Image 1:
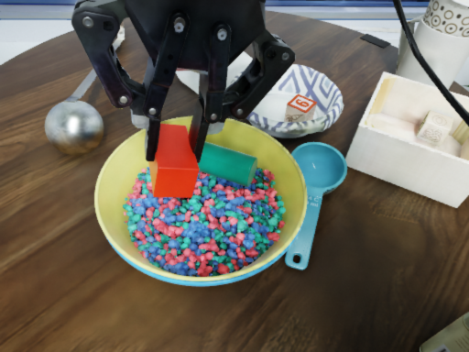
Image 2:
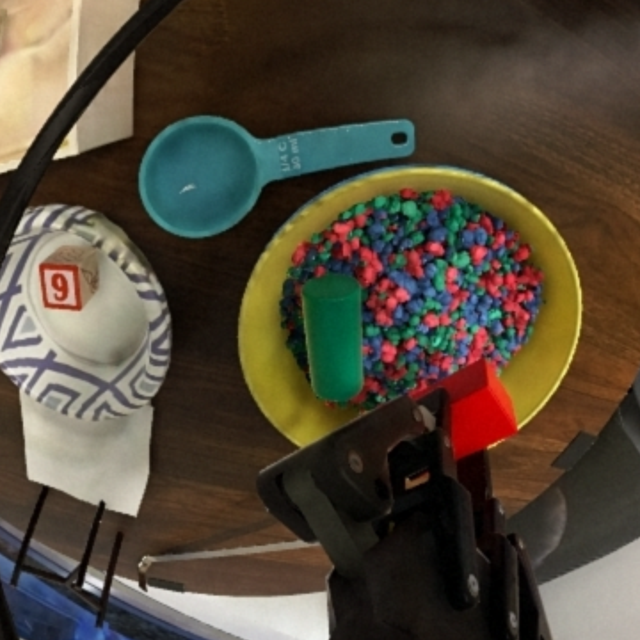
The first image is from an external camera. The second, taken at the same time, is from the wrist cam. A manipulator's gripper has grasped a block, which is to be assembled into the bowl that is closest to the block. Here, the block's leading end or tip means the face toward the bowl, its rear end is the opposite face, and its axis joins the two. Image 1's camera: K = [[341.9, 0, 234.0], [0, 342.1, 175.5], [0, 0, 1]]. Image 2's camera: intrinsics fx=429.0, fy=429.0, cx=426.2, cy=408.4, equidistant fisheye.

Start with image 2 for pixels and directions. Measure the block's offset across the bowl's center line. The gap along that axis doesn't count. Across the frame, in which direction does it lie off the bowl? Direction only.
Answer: right

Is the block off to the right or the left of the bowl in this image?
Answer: The right

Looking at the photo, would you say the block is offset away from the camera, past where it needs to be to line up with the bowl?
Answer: Yes

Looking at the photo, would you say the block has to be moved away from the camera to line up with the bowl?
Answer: No

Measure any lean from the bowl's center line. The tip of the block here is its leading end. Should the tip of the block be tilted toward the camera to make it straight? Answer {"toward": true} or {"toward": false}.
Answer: {"toward": true}

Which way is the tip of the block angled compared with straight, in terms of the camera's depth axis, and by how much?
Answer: Away from the camera, 11°

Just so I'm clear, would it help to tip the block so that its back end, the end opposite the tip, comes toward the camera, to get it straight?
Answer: No

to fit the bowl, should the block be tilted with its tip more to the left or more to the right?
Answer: left
